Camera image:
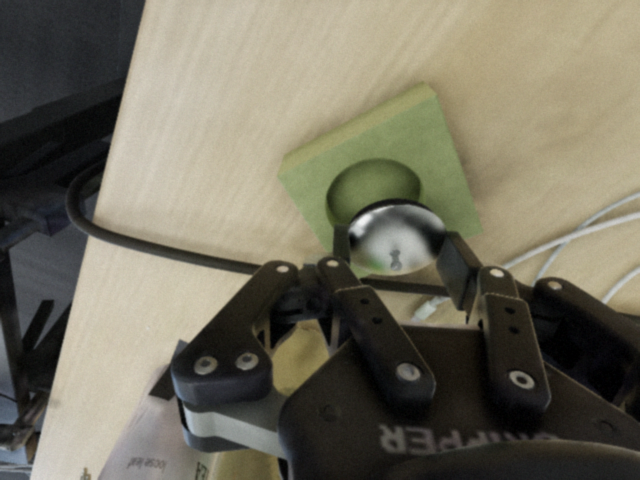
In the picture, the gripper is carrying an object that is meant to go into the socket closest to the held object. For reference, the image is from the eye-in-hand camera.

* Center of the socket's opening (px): (374, 205)
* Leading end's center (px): (392, 232)
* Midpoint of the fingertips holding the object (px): (391, 242)
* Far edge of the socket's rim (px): (382, 245)
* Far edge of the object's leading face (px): (397, 261)
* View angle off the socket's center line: 29°
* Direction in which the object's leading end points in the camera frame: [0.05, -0.73, 0.69]
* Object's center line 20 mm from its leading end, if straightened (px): (397, 256)
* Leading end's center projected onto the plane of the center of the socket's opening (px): (387, 212)
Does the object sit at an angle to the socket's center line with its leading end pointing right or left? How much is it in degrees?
Right, 3°
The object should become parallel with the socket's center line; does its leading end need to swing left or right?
Left
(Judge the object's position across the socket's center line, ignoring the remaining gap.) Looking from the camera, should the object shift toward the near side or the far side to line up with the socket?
Near side
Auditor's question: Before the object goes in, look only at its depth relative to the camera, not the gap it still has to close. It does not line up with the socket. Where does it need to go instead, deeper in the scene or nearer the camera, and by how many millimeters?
Nearer the camera, 6.2 mm
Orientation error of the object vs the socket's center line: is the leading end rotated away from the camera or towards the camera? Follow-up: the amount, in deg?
Towards, 11°
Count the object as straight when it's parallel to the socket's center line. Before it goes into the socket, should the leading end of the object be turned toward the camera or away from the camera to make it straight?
away
